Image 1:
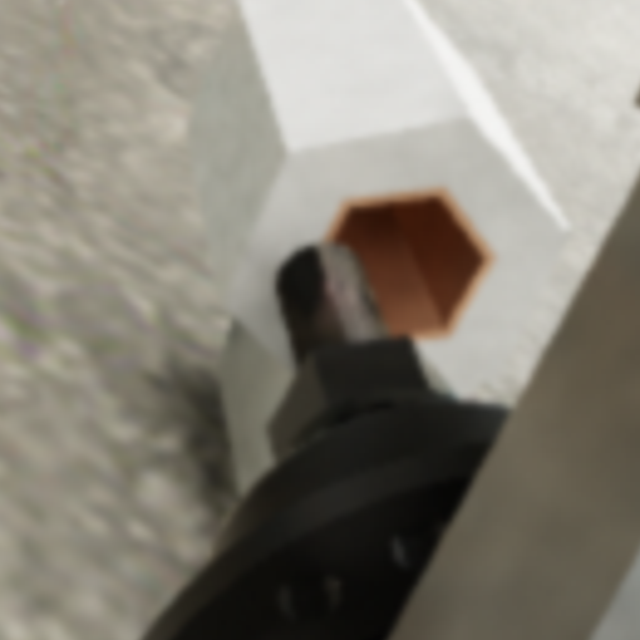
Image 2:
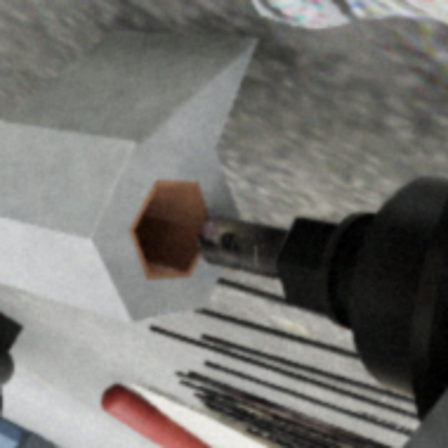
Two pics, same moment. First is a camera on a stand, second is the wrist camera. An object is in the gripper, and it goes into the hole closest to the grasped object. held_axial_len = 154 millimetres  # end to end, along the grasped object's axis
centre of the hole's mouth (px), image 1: (398, 270)
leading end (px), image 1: (318, 276)
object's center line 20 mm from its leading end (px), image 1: (364, 415)
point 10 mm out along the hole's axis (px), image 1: (423, 332)
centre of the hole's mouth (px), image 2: (173, 230)
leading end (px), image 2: (212, 239)
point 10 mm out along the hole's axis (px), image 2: (220, 240)
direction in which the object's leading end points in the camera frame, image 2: [-0.77, -0.18, 0.61]
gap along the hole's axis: 1.5 mm
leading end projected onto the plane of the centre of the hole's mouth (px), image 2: (205, 237)
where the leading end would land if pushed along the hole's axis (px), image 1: (315, 267)
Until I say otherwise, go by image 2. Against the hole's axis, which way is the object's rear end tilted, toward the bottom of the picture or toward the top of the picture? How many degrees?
0 deg
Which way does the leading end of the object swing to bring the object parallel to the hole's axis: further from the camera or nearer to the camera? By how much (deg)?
1 deg nearer
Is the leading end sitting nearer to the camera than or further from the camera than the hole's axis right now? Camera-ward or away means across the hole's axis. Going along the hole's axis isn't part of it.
further
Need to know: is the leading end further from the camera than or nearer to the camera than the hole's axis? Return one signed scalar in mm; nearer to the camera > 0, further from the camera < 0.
-7.1
